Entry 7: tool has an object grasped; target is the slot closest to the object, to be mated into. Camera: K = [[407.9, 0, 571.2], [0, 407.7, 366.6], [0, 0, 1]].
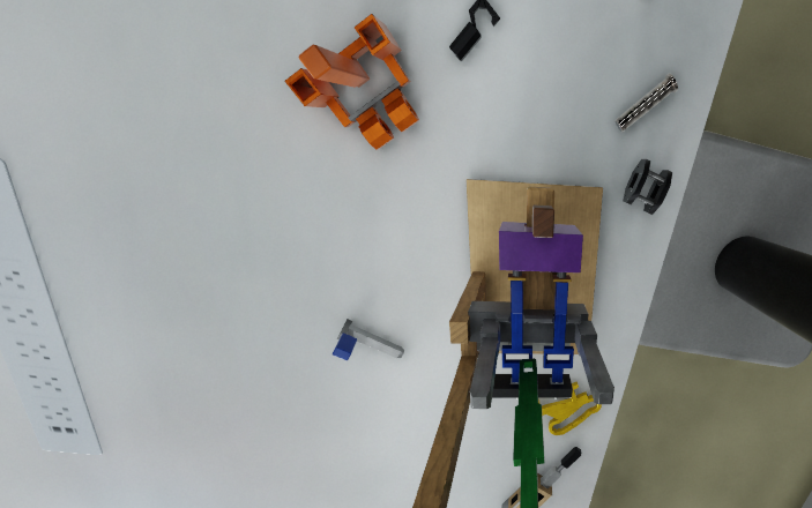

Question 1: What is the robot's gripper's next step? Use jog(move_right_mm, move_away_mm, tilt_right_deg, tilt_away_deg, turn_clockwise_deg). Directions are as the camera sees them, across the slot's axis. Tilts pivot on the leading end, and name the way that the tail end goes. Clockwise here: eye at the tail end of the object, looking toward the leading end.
jog(-7.9, -0.2, 0, -6, 6)
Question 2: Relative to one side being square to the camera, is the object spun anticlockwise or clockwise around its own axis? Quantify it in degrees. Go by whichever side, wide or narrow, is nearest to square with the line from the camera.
5° anticlockwise
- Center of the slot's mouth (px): [517, 358]
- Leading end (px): [528, 359]
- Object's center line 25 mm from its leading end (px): [528, 379]
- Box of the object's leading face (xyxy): [520, 357, 535, 362]
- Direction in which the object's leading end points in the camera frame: [-0.09, -0.53, 0.84]
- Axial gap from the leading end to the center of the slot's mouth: 2 mm
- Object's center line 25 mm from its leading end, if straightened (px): [528, 375]
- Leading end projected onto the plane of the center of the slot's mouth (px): [528, 358]
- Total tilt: 6°
